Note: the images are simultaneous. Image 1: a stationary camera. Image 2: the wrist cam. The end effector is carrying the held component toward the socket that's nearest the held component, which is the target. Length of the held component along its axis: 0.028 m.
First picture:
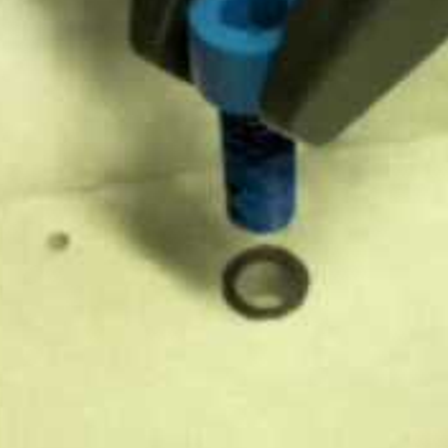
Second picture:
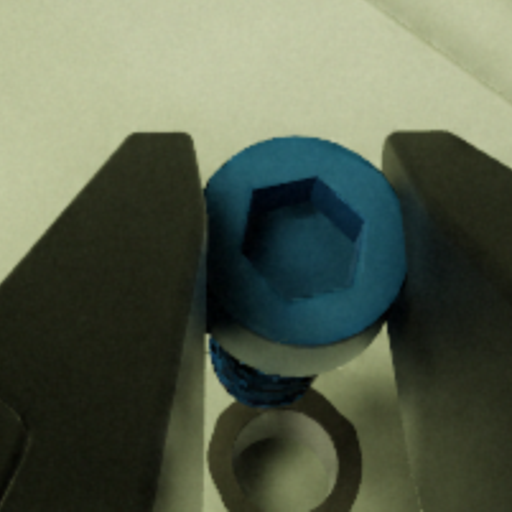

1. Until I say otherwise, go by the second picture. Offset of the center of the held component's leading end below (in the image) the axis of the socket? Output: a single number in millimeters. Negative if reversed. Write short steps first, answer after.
Lower end at x=264, y=351, socket at x=285, y=460
Gap along the axis ≈ 20.6 mm
Pushed straight in, it lands at x=253, y=424
Its miss has a component of 36.2 px up in the image
Scale that way ≈ 12.25 px/mm
Offset = 36.2 / 12.25 = 3.0 mm
Answer: -3.0
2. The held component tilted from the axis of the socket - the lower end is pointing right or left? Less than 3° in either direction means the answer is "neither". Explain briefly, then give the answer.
Lower end at x=264, y=351
20 mm back along its center line: x=289, y=275
If it were straight, that would be at x=278, y=257
The difference has a component of 10.0 px right
At about 15.84 px/mm, that's 10.0 / 15.84 = 0.6 mm
Its upper end leans asin(0.6 / 20) = 2° that way, so its lower end points left
Answer: neither
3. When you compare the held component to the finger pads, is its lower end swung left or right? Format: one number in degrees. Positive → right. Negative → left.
0
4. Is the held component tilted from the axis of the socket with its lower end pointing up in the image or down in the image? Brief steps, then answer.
Lower end at x=264, y=351
20 mm back along its center line: x=289, y=275
If it were straight, that would be at x=278, y=257
The difference has a component of 18.2 px down in the image
At about 15.25 px/mm, that's 18.2 / 15.25 = 1.2 mm
Its upper end leans asin(1.2 / 20) = 3° that way, so its lower end points up in the image
Answer: up
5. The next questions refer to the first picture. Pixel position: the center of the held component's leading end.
x=261, y=210
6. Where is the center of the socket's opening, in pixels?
x=265, y=282
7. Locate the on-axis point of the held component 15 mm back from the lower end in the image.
x=257, y=115
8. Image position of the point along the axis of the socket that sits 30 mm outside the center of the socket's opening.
x=256, y=132
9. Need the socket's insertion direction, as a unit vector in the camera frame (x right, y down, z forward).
[0.01, 0.59, 0.81]
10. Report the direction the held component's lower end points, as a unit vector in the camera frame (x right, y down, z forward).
[0.00, 0.64, 0.77]
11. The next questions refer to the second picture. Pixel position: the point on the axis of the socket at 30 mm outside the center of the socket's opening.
x=309, y=352
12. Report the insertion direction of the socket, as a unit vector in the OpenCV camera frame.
[0.04, 0.52, 0.85]
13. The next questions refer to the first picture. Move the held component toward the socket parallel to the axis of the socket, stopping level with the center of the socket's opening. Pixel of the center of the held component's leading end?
x=266, y=304
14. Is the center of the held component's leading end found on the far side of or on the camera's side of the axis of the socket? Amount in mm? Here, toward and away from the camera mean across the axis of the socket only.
3.8 mm to the camera's side
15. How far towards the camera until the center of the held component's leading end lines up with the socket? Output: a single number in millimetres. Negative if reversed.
-3.8
